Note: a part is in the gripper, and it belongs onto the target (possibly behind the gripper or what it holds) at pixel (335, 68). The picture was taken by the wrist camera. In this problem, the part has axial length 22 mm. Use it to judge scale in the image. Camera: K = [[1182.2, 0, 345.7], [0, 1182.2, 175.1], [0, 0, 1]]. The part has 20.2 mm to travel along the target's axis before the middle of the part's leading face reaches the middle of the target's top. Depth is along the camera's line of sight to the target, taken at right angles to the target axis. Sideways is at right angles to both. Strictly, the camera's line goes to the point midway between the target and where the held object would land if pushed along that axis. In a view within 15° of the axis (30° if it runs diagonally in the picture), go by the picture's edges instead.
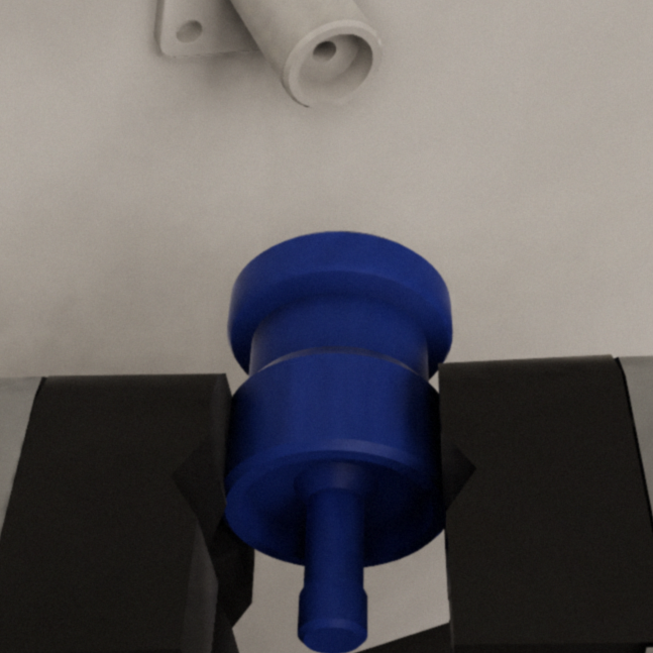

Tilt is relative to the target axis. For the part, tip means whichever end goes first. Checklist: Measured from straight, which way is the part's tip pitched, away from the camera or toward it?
The tip is pitched 11° away from the camera.
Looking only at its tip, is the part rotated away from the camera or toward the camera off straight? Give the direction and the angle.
Away from the camera, 11°
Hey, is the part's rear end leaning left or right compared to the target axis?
Left
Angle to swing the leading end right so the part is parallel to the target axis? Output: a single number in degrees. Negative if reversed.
-22
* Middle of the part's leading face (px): (340, 302)
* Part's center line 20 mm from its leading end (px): (333, 594)
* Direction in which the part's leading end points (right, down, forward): [0.02, -0.68, 0.73]
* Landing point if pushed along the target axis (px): (235, 113)
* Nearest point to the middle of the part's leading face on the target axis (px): (455, 246)
